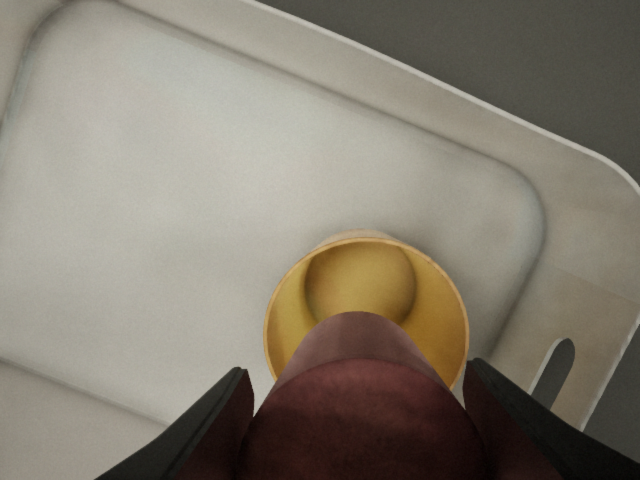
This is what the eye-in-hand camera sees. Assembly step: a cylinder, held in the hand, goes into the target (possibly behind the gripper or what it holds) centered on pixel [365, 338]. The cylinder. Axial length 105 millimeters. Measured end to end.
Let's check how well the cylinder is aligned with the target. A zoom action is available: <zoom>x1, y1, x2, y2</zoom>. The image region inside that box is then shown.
<zoom>150, 130, 500, 480</zoom>
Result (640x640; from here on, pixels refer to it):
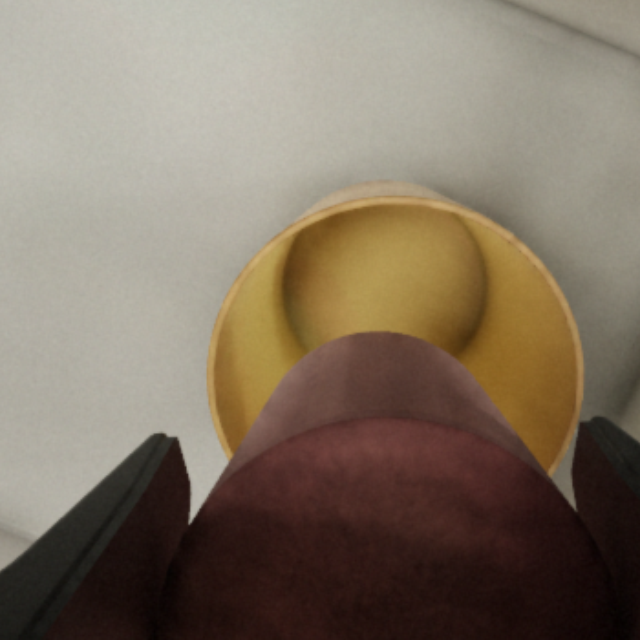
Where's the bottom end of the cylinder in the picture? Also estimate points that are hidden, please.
(378, 453)
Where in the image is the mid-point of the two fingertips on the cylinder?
(367, 450)
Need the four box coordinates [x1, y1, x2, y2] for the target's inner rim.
[214, 205, 575, 549]
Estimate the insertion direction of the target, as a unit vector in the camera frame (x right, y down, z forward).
[0.03, -0.19, 0.98]
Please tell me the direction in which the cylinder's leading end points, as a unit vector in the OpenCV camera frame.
[0.05, 0.03, 1.00]
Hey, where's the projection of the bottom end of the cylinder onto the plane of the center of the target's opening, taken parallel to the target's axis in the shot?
(375, 400)
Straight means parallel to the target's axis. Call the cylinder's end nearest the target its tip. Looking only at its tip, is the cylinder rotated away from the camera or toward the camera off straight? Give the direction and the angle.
Away from the camera, 13°
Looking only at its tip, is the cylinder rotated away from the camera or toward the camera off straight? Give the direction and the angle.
Away from the camera, 13°
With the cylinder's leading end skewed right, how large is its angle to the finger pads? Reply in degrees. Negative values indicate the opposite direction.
0
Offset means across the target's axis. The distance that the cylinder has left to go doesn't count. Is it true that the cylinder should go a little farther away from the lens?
No
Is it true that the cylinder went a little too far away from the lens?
Yes
